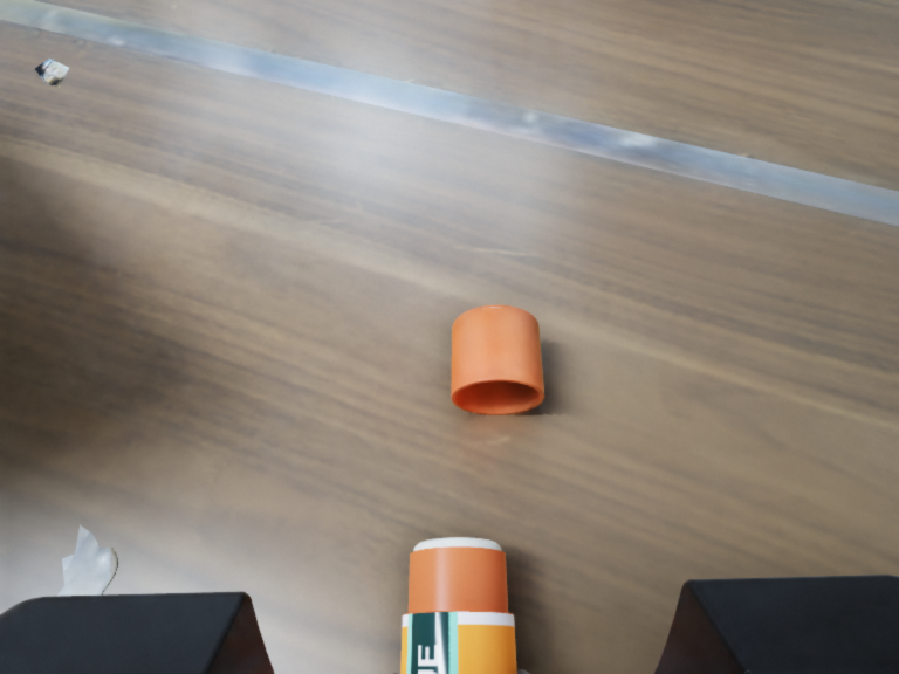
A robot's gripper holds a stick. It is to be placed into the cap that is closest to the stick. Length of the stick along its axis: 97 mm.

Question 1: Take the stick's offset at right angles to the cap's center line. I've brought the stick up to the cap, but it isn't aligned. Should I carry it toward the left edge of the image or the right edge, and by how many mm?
The right edge, 11.7 mm
